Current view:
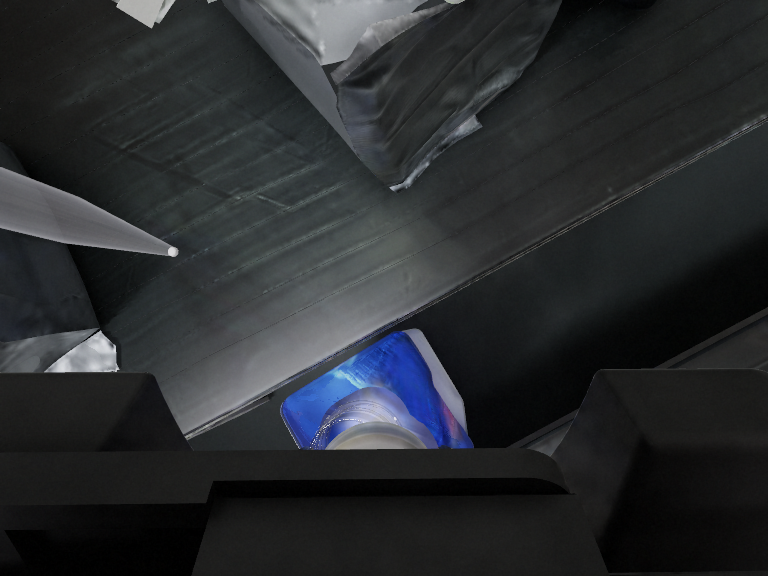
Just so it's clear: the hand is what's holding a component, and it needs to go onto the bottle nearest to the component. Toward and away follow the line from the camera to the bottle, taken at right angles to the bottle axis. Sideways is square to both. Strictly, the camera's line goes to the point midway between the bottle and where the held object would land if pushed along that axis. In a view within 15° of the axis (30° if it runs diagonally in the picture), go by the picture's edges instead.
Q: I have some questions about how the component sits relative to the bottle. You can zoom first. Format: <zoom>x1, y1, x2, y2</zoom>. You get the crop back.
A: <zoom>280, 316, 540, 576</zoom>
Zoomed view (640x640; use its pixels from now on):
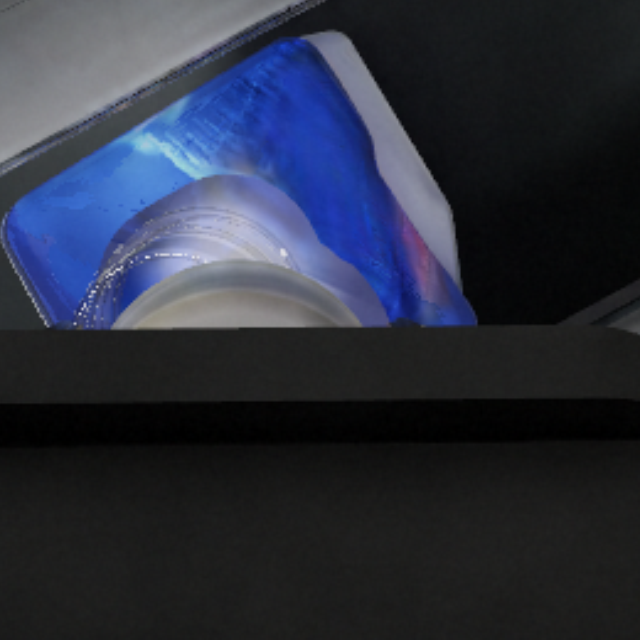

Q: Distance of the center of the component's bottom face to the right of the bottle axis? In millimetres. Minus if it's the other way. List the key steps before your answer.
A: Leading end at (237, 416), bottle at (168, 355)
Gap along the axis ≈ 29.5 mm
Pushed straight on, it lands at (264, 354)
Its miss has a component of 83.1 px to the right
Scale that way ≈ 6.48 px/mm
Offset = 83.1 / 6.48 = 12.8 mm
Final answer: 12.8

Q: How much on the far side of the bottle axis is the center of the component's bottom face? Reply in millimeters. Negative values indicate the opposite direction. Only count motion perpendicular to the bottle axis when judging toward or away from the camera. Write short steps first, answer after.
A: Leading end at (237, 416), bottle at (168, 355)
Gap along the axis ≈ 29.5 mm
Pushed straight on, it lands at (264, 354)
Its miss has a component of 52.2 px nearer to the camera
Scale that way ≈ 6.38 px/mm
Offset = 52.2 / 6.38 = 8.2 mm
Final answer: -8.2

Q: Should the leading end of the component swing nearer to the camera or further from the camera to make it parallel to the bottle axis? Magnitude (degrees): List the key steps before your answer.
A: Leading end at (237, 416)
10 mm back along its center line: (237, 435)
If it were straight, that would be at (225, 442)
The difference has a component of 11.7 px nearer to the camera
At about 8.01 px/mm, that's 11.7 / 8.01 = 1.5 mm
Its tail end leans asin(1.5 / 10) = 9° that way, so its leading end points further from the camera
Final answer: 9° nearer

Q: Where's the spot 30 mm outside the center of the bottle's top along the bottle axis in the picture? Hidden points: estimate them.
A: (123, 417)

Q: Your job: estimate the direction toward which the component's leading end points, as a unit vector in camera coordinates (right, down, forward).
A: [-0.02, 0.14, 0.99]
